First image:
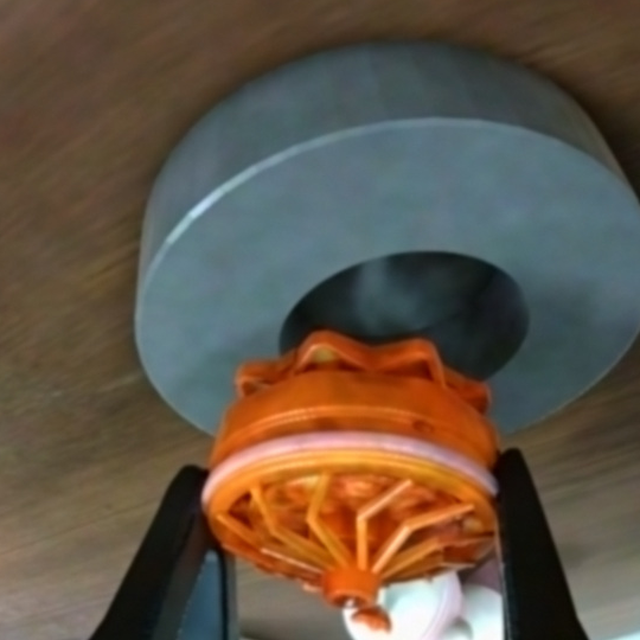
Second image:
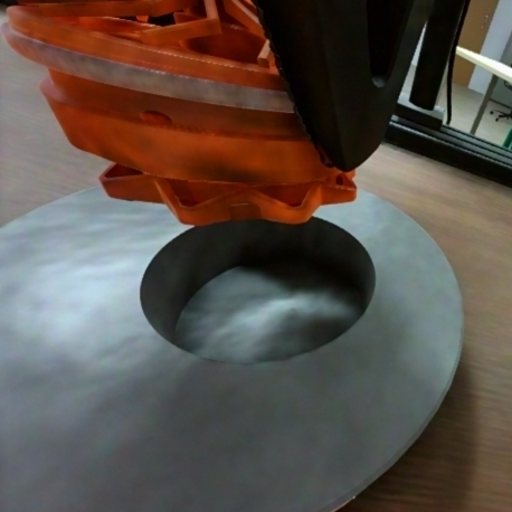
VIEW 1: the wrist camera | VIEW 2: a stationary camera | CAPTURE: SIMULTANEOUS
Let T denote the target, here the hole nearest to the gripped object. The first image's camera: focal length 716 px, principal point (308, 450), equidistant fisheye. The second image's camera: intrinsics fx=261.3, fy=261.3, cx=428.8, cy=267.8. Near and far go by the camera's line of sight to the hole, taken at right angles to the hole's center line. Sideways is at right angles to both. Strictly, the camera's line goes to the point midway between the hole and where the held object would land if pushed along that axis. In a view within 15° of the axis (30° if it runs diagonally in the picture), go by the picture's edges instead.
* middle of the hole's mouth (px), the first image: (406, 340)
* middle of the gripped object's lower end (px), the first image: (358, 415)
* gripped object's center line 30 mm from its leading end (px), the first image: (352, 565)
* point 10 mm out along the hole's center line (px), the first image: (414, 380)
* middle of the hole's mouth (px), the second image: (278, 268)
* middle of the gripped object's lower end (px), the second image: (255, 176)
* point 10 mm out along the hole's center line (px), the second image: (275, 241)
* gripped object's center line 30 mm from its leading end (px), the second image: (224, 10)
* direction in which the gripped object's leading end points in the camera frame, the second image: [-0.21, 0.78, 0.60]
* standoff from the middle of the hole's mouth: 19.7 mm
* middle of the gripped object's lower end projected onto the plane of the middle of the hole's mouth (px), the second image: (264, 237)
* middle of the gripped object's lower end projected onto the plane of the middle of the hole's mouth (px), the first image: (346, 332)
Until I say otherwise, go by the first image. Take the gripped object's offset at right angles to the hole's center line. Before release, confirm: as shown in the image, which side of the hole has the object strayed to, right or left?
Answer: Left
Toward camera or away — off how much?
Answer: 6.4 mm toward the camera.
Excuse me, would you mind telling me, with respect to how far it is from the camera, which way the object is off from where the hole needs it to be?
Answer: Too near the camera
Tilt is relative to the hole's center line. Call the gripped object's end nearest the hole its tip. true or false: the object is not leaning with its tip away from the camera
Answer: false
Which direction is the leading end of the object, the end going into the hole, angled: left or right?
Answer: right
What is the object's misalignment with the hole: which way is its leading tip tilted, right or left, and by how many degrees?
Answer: Right, 8 degrees
